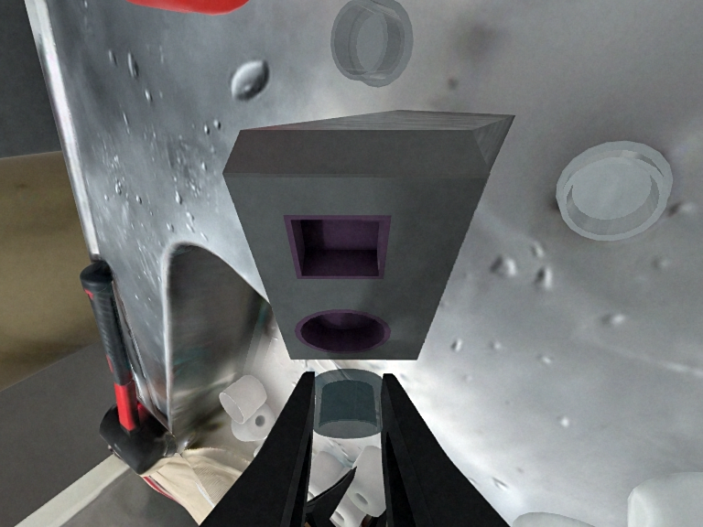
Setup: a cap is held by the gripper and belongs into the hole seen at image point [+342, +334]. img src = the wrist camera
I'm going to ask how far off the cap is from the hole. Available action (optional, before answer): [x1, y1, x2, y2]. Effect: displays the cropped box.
[250, 300, 460, 510]
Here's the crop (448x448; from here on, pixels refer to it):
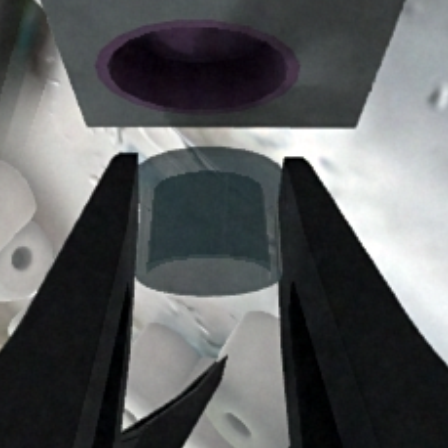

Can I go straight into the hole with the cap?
No. Tilt the cap's tail end 3 degrees further from the camera, pivoting on its leading end. Shift the cap 2 mm to the left and 16 mm nearer to the camera. Then guide it straight in.
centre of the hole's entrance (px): (197, 72)
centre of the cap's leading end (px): (208, 178)
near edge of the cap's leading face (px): (209, 144)
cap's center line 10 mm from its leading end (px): (208, 252)
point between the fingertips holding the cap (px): (208, 183)
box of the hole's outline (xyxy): [107, 26, 287, 110]
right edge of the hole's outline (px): (287, 73)
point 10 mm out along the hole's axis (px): (196, 145)
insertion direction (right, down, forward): [0.00, -0.78, 0.63]
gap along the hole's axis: 9 mm
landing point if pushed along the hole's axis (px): (209, 120)
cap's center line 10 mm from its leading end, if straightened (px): (207, 253)
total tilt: 3 degrees
